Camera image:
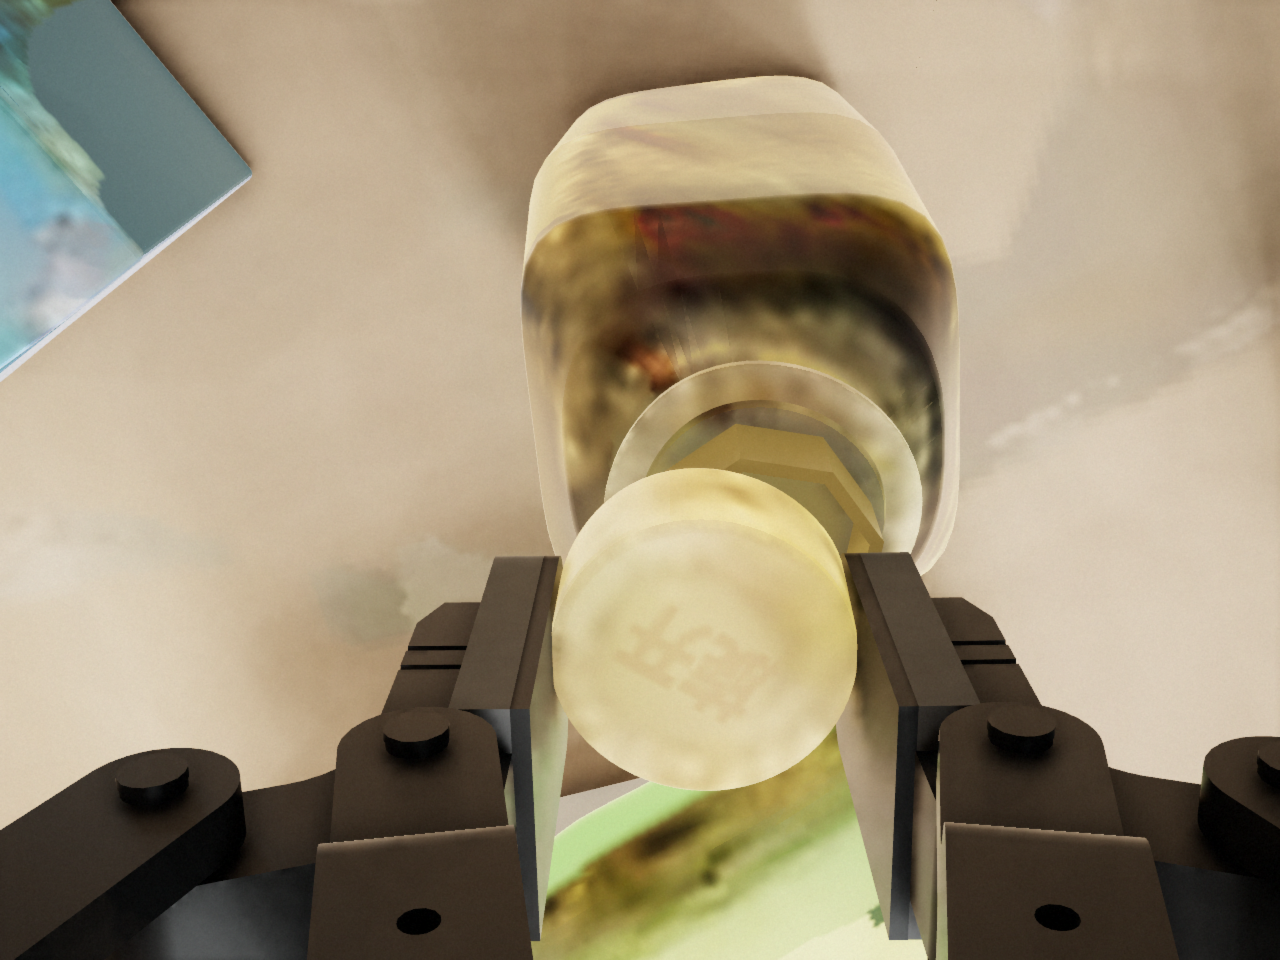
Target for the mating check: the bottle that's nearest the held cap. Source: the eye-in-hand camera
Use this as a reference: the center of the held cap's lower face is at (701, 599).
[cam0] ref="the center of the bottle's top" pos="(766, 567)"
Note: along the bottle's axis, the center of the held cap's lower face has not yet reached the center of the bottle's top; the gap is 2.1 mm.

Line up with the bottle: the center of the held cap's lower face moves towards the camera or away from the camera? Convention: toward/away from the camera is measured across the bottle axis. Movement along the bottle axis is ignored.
towards
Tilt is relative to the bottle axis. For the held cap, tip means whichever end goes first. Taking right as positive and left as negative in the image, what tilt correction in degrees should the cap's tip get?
2.0°
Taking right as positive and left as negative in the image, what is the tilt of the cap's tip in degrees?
-2.0°
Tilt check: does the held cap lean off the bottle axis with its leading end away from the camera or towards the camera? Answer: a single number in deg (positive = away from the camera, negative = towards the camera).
3.7
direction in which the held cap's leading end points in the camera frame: [-0.01, -0.31, 0.95]
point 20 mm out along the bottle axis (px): (780, 660)
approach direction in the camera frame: [0.01, -0.37, 0.93]
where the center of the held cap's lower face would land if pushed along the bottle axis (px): (701, 590)
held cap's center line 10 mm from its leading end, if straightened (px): (704, 645)
